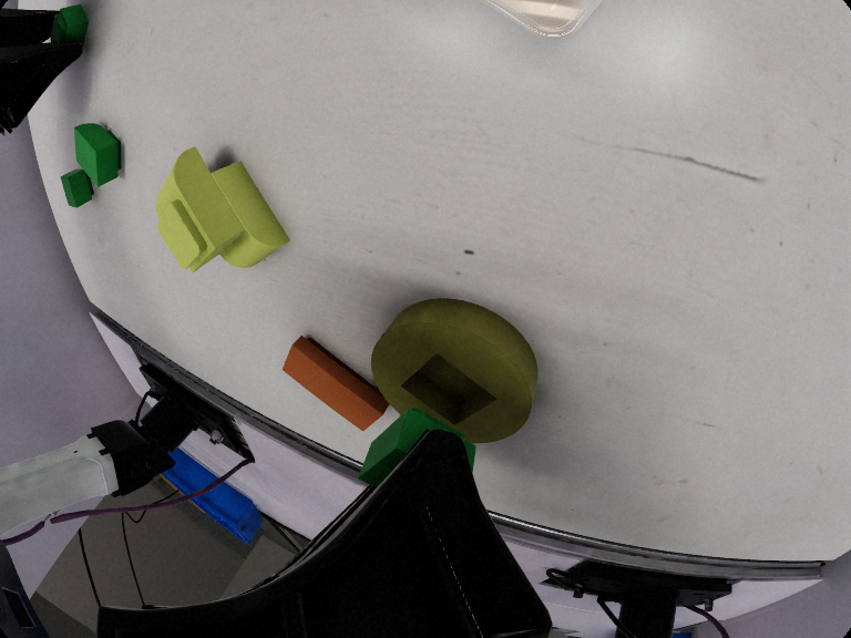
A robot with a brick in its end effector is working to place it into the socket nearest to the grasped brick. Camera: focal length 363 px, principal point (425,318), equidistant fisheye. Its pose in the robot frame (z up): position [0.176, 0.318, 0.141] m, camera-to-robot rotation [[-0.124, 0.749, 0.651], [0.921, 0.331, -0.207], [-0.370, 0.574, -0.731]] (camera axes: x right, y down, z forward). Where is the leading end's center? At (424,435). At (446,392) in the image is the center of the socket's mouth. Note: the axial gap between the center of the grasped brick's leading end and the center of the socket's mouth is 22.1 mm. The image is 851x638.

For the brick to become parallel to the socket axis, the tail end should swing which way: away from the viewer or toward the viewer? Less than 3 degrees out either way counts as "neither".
Away
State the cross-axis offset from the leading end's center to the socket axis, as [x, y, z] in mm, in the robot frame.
[-4.7, 1.1, 0.0]
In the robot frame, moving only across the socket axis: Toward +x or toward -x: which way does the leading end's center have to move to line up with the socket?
-x
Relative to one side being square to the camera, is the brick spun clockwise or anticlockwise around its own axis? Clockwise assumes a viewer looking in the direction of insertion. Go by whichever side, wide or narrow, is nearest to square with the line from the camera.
Clockwise
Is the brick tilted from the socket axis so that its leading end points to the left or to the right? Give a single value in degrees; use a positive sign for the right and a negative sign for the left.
-9
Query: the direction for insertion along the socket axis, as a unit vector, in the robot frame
[0.00, 0.00, -1.00]
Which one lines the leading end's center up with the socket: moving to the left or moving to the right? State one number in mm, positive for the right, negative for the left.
0.6
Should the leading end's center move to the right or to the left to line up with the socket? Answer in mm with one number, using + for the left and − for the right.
-0.6
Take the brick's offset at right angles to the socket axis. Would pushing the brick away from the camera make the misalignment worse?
Yes
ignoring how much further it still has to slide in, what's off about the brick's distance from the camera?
it's too far
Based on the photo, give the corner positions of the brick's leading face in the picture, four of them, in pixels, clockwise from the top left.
(382,434), (414,404), (468,436), (432,461)
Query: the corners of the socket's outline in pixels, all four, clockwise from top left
(400,386), (436,352), (497,399), (454,425)
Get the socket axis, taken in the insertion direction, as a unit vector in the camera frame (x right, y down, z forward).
[0.37, -0.57, 0.73]
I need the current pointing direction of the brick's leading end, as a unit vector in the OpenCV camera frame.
[0.19, -0.54, 0.82]
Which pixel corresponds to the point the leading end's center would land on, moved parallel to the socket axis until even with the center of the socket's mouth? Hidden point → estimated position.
(442,398)
